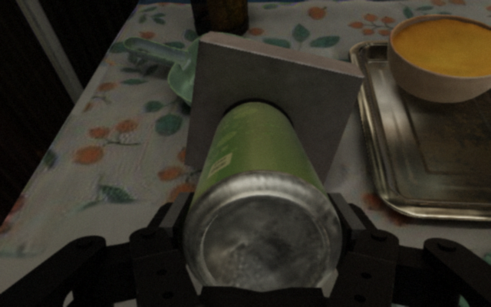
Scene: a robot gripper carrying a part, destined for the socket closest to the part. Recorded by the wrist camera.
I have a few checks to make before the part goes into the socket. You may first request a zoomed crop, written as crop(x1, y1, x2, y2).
crop(140, 7, 440, 307)
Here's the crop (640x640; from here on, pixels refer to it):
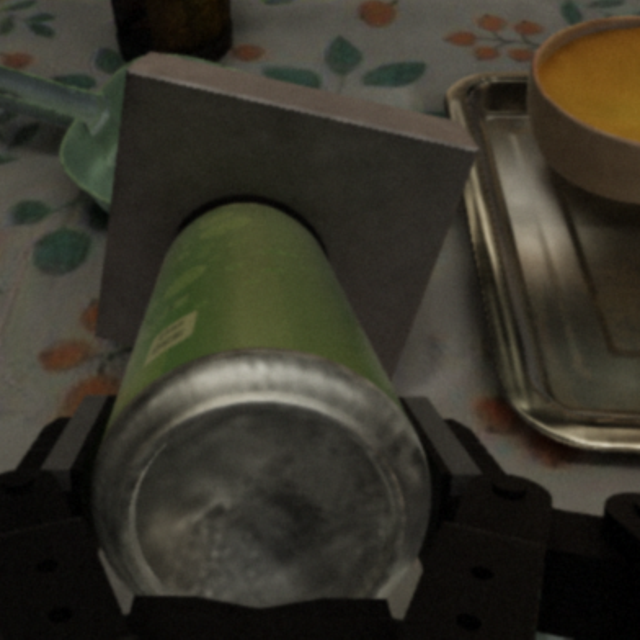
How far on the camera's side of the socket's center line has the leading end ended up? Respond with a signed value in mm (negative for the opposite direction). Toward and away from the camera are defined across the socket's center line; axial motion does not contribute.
+0.1
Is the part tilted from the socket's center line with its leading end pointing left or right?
Left
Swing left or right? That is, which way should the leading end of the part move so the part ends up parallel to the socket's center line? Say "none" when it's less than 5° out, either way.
none
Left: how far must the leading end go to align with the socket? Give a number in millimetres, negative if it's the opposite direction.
-0.2
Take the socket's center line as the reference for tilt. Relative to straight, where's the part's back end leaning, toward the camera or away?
It's leaning toward the camera.
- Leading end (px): (244, 280)
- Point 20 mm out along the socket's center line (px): (240, 299)
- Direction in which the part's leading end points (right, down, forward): [0.02, -0.32, 0.95]
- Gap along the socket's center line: 5.7 mm
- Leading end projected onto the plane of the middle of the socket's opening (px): (245, 273)
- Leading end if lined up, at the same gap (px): (244, 280)
